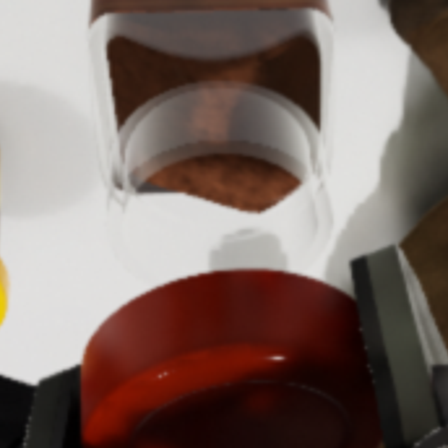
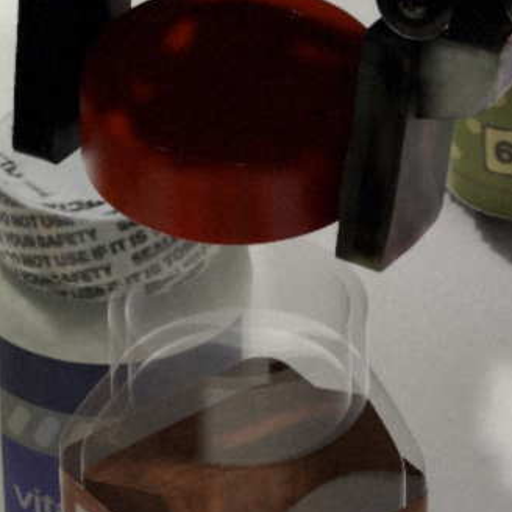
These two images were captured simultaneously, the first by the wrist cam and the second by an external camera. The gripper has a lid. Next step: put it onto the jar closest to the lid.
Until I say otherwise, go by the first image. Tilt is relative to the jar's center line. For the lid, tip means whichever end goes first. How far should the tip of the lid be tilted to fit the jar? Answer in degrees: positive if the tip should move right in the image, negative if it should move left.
+3°
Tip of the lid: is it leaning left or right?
Left.
